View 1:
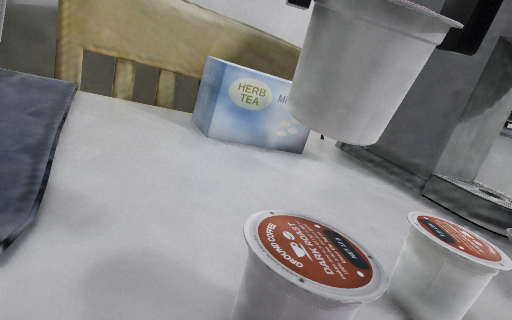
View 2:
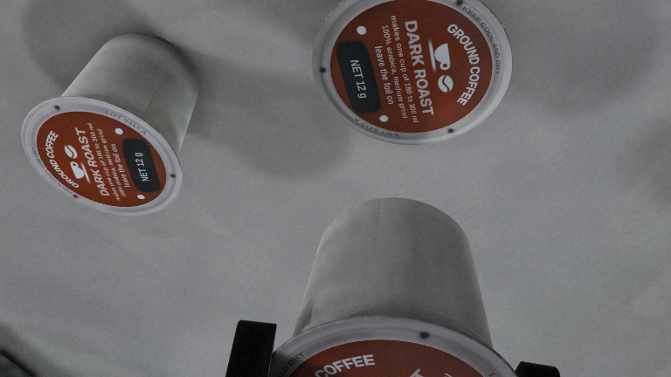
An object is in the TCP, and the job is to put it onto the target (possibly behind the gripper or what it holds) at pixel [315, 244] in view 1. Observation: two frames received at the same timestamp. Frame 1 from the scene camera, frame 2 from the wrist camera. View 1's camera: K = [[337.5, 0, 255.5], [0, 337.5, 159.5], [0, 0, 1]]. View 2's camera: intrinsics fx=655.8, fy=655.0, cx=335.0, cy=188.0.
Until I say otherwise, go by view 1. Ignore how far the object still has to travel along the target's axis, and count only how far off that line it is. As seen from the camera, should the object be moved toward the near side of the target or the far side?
near
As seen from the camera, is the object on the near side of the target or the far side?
far
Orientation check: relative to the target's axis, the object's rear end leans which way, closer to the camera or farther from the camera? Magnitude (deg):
closer, 10°
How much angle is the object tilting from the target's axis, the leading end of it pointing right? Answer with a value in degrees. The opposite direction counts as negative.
-3
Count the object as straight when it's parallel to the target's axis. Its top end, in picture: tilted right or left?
right
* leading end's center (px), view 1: [330, 122]
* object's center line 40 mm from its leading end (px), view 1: [377, 14]
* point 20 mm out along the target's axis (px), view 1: [337, 192]
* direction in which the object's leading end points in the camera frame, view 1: [-0.29, 0.84, 0.46]
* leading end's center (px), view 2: [394, 257]
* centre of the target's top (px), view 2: [409, 73]
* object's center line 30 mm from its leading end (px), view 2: [390, 353]
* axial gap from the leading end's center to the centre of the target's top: 38.0 mm
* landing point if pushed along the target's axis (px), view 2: [403, 152]
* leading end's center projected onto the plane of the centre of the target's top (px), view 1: [297, 208]
